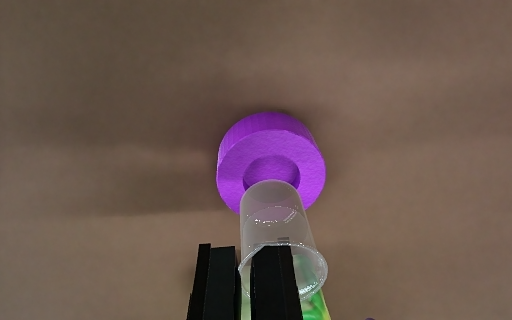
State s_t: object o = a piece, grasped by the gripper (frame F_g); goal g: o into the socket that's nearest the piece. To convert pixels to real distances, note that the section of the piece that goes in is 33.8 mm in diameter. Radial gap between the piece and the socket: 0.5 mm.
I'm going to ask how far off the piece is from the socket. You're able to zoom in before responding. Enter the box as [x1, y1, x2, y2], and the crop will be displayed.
[200, 150, 330, 280]
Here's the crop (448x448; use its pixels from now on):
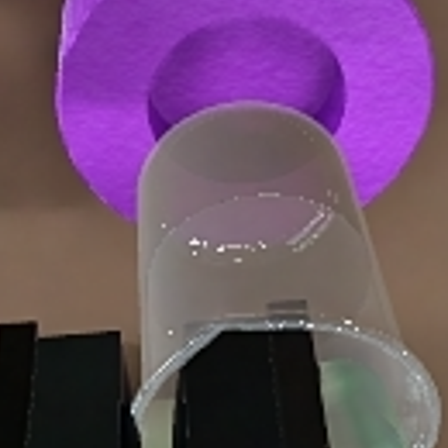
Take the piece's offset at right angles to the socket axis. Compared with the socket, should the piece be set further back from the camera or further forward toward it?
Further forward
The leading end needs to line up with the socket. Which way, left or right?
right
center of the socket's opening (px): (247, 103)
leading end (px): (242, 179)
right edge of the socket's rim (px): (346, 86)
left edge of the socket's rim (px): (148, 120)
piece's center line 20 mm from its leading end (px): (255, 265)
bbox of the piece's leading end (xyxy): [142, 96, 341, 255]
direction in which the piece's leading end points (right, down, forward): [-0.06, -0.50, 0.86]
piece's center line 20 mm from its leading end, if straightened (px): (255, 264)
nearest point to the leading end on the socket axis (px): (258, 165)
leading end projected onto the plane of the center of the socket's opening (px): (232, 117)
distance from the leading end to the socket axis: 3.8 mm
